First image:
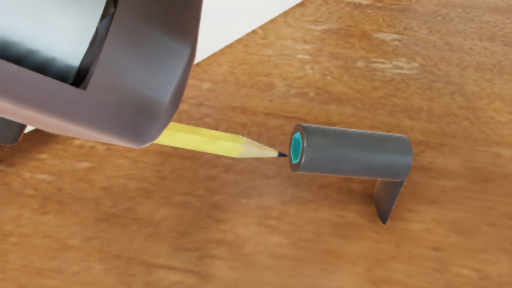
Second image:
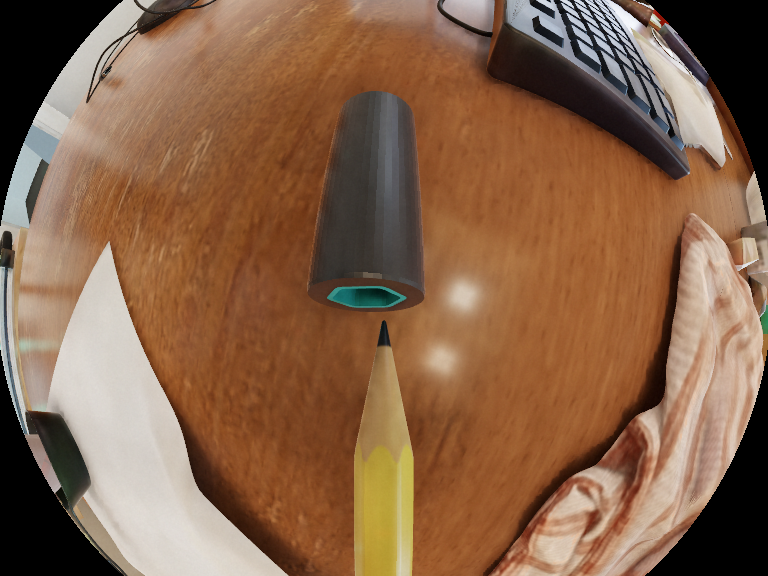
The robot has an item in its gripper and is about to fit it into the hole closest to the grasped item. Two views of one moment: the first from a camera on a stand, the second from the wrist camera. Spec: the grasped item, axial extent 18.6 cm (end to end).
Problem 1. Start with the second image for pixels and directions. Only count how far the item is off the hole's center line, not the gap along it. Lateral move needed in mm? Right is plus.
-2.8 mm
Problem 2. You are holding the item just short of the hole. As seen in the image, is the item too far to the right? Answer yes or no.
Yes
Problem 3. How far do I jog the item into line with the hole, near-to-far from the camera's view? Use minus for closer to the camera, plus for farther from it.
-1.4 mm
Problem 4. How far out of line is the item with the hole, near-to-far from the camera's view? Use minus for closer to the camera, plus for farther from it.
+1.4 mm
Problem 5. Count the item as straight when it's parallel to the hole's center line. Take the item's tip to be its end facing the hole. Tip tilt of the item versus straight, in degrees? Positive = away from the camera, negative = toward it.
+10°
